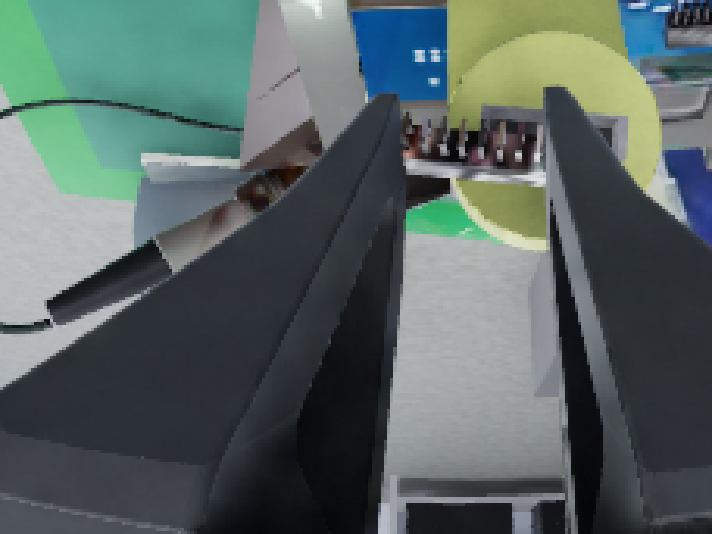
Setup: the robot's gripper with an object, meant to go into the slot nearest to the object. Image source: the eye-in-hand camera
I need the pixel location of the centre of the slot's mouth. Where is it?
(553, 133)
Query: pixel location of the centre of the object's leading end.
(475, 164)
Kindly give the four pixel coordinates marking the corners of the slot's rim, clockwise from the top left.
(491, 108), (619, 118), (616, 158), (487, 148)
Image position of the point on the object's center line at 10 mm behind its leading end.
(472, 144)
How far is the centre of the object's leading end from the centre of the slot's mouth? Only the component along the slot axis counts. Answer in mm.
Unclear when looking along the axis: roughly 22 to 40 mm. A side view would settle it.
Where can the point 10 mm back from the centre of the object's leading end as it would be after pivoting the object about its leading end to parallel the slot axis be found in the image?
(475, 152)
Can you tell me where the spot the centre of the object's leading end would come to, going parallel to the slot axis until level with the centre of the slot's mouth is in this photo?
(477, 190)
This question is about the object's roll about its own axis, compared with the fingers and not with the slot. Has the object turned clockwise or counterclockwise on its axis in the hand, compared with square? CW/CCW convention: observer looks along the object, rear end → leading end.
Clockwise
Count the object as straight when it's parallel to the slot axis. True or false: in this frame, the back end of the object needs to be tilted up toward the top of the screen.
False
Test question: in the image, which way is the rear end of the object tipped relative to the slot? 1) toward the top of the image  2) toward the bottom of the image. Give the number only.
1
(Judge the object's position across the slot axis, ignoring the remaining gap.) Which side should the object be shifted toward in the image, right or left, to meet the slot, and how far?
Right, 13.7 mm
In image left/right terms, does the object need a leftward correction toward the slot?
No
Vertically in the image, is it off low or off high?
Low
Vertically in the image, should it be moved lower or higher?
Higher
